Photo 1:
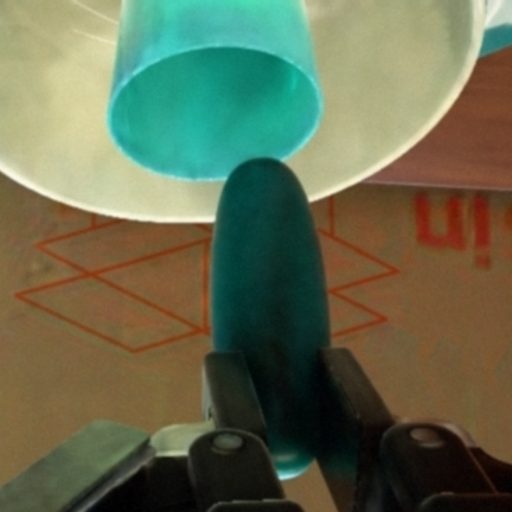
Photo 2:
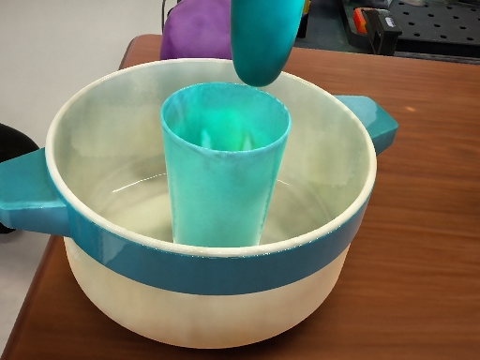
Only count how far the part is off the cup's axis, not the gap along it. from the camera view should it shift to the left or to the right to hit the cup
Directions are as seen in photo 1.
to the left
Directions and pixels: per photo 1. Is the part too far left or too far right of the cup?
right
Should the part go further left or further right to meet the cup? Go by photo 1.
left
